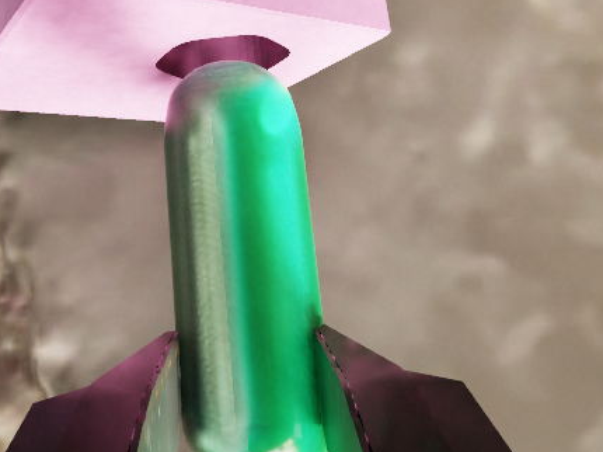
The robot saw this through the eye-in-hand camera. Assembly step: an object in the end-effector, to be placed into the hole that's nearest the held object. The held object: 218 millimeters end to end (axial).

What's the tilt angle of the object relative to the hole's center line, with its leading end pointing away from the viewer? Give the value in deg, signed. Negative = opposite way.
-1
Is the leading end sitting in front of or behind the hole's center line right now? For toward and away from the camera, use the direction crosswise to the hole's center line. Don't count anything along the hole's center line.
In front
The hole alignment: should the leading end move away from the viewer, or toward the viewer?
Away
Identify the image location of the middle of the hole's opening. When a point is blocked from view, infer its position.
(222, 59)
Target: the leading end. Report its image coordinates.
(224, 64)
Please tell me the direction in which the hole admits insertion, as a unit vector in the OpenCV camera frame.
[-0.08, -0.96, 0.28]
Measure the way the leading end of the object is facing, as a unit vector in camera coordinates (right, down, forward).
[-0.08, -0.96, 0.27]
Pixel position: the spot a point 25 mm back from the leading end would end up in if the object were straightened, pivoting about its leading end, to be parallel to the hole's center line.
(239, 220)
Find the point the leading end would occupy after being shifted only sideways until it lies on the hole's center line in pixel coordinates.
(223, 69)
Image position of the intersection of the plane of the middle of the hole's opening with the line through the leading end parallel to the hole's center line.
(223, 55)
